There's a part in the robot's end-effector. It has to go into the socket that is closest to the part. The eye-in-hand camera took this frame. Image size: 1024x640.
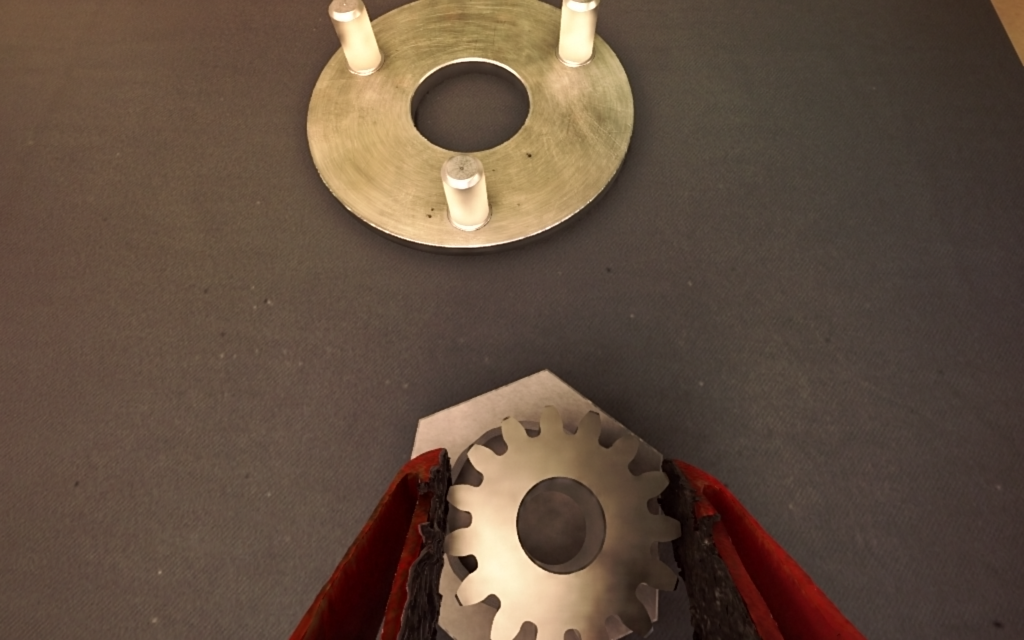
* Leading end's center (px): [552, 527]
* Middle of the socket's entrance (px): [529, 512]
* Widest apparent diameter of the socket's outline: 196 px
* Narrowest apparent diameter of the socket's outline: 180 px
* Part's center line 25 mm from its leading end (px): [560, 523]
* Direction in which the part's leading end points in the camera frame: [0.02, 0.42, 0.91]
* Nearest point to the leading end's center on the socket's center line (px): [530, 513]
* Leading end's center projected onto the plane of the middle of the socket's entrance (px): [550, 525]
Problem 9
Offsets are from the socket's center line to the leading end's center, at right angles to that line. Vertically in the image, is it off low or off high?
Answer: Low
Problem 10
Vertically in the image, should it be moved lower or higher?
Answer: Higher
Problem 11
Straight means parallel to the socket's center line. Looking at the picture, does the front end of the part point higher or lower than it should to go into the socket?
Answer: lower
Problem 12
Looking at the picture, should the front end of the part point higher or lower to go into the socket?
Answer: higher
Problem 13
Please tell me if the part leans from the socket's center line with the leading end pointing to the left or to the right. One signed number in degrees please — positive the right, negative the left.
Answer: 0
